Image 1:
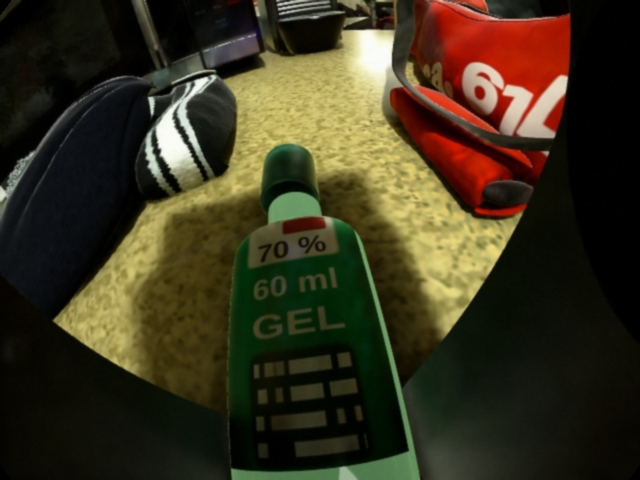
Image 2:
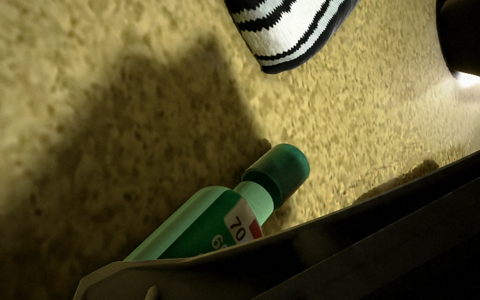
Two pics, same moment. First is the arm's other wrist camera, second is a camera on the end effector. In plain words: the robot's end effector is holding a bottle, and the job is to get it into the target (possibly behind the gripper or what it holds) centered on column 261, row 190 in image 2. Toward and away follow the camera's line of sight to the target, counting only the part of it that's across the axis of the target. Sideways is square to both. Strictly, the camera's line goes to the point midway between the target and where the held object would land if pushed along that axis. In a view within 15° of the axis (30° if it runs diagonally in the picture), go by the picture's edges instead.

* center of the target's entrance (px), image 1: [289, 202]
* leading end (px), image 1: [294, 212]
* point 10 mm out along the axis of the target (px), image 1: [289, 221]
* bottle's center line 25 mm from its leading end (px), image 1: [299, 268]
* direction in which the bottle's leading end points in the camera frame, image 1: [-0.12, -0.73, 0.67]
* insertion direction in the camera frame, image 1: [-0.09, -0.77, 0.63]
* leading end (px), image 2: [254, 199]
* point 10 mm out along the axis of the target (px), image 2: [248, 202]
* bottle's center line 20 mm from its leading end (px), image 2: [229, 227]
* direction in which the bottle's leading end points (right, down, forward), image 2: [0.53, -0.49, 0.69]
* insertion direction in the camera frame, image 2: [0.58, -0.46, 0.67]
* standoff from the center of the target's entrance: 4.8 mm
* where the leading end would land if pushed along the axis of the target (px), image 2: [260, 193]
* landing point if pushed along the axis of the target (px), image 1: [294, 203]

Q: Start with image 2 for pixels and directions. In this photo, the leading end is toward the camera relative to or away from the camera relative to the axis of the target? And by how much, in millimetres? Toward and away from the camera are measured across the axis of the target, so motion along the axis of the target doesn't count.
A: 1.9 mm away

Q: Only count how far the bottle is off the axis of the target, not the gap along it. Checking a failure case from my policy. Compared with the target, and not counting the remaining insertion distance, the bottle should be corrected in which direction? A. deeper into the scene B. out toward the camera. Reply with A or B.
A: B

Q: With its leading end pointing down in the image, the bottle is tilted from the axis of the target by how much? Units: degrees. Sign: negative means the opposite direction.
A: -3
